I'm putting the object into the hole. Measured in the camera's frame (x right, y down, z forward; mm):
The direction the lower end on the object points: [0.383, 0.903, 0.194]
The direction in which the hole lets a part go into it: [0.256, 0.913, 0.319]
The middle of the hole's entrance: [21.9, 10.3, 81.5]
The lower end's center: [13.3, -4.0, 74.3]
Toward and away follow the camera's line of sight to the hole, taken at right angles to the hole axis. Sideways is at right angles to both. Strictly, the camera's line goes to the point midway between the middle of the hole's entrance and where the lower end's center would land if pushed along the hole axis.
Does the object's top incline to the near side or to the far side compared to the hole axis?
far side

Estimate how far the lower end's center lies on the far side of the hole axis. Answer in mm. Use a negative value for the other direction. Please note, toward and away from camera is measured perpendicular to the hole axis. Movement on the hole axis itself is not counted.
-3

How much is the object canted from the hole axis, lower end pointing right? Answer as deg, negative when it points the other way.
9

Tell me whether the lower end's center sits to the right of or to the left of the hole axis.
left
